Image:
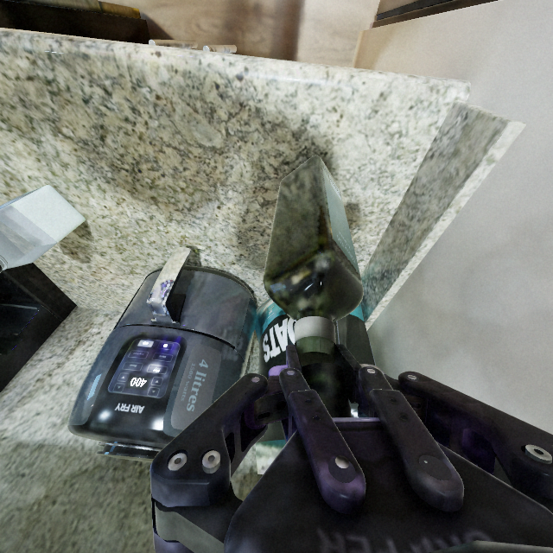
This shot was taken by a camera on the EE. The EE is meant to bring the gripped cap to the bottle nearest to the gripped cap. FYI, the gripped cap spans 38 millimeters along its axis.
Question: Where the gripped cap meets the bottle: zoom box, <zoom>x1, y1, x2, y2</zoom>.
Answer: <zoom>260, 330, 360, 430</zoom>
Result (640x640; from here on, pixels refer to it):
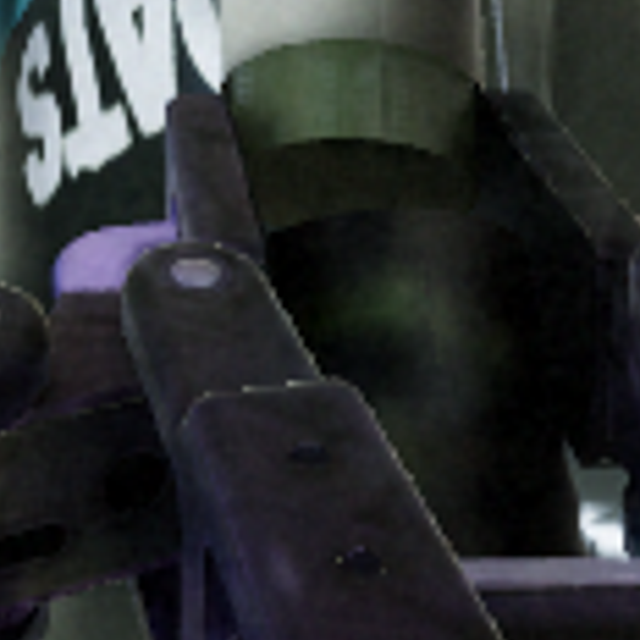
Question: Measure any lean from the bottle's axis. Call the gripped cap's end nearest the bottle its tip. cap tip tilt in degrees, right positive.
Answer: -6.0
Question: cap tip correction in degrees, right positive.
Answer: 6.0
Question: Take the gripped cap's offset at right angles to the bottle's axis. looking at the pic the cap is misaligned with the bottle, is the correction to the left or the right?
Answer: to the left
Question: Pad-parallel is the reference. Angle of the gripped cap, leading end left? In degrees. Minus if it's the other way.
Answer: +0.1
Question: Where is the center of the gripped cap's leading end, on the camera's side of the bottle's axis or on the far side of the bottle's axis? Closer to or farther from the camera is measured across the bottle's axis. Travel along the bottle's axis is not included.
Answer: camera's side
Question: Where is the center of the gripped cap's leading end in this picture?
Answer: [376, 267]
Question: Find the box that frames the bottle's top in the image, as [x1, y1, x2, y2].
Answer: [228, 138, 479, 239]
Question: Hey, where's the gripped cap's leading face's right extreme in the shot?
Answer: [526, 257]
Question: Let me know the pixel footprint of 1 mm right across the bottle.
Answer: 9.2
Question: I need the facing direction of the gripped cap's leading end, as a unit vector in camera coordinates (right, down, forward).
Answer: [-0.01, -0.72, 0.69]
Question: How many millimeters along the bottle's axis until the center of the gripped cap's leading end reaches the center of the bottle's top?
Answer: 9.6 mm
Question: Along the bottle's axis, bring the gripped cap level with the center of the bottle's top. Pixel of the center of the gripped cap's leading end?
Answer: [373, 177]
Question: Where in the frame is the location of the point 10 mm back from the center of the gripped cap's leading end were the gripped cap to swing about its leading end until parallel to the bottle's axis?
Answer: [381, 371]
